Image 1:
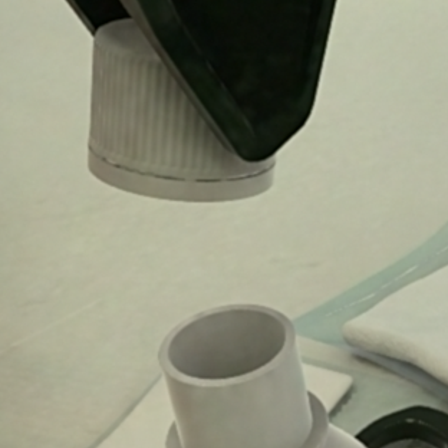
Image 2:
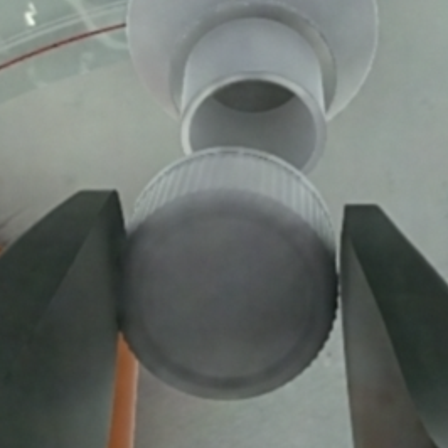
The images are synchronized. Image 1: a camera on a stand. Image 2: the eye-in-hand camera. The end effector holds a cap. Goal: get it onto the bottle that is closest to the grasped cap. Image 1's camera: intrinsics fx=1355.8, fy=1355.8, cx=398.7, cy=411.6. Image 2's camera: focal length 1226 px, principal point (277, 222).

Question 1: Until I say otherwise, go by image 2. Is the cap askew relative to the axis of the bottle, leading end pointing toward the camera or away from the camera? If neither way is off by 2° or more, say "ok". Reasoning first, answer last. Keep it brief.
If it were straight, the cap would be seen about 35° from end-on
It's seen about 18° from end-on
Its rear end leans 35 - 18 = 17° toward the camera, so its leading end points away from the camera
Final answer: away
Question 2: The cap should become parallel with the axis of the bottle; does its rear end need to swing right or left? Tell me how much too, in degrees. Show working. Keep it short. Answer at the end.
Leading end at (231, 247)
20 mm back along its center line: (224, 299)
If it were straight, that would be at (228, 343)
The difference has a component of 4.2 px left
At about 8.34 px/mm, that's 4.2 / 8.34 = 0.5 mm
Its rear end leans asin(0.5 / 20) = 1° that way, so its leading end points right
Final answer: 1° right
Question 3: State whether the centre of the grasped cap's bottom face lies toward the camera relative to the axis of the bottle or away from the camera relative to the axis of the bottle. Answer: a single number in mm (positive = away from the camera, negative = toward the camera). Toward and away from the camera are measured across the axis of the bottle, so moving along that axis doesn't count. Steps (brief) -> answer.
Image 2: leading end at (231, 247), bottle at (253, 136)
Image 1: leading end at (182, 171), bottle at (226, 342)
Let g be the gap along the axis, d the offset away from image 2's camera, and s the offset to the right in image 2
s ≈ -3.0 mm
In image 2 it looks 15.0 mm out along the axis: 0.5 g + 0.86 d + 0.01 s = 15.0
In image 1 it looks 26.8 mm out along the axis: 0.83 g - 0.21 d - 0.52 s = 26.8
Solving: g = 30.4 mm, d = -0.2 mm
Final answer: -0.2
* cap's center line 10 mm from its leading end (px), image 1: (185, 107)
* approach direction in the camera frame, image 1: [0.11, 0.78, 0.62]
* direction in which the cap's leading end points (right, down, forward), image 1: [-0.13, 0.88, 0.46]
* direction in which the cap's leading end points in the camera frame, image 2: [0.00, -0.29, 0.96]
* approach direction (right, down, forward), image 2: [-0.02, -0.56, 0.83]
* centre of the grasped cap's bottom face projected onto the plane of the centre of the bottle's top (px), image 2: (233, 134)
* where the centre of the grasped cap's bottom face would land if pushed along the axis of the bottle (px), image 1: (219, 334)
